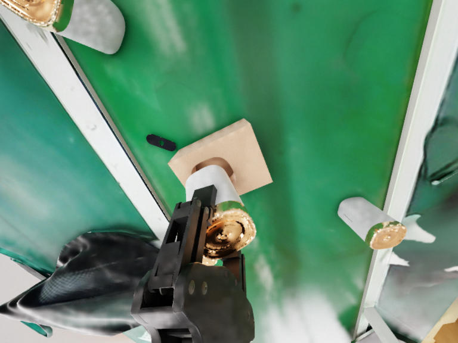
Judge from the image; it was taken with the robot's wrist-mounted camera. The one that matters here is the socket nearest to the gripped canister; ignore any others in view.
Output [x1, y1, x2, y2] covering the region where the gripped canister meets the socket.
[140, 150, 270, 280]
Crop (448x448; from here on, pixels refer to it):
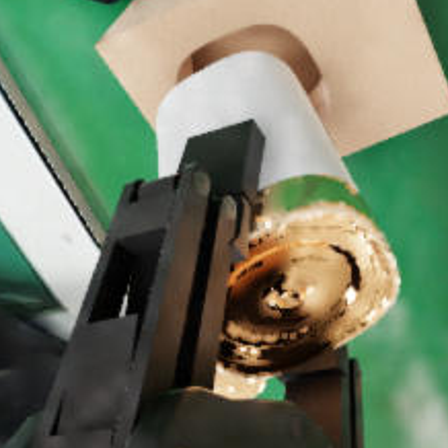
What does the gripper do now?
Swing the gripped canister's rear end 14° left, pivoting on its leading end. Shift the gripped canister 4.5 mm right and 1.7 mm to the near side. Then guide it straight in.
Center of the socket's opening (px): [254, 96]
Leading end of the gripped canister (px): [238, 119]
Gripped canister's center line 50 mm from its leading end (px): [269, 224]
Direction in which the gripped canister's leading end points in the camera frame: [-0.27, -0.47, 0.84]
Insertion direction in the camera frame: [-0.05, -0.43, 0.90]
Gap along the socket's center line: 15.0 mm
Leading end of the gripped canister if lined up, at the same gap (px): [252, 116]
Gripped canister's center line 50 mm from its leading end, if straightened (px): [224, 220]
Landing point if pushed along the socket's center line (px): [241, 98]
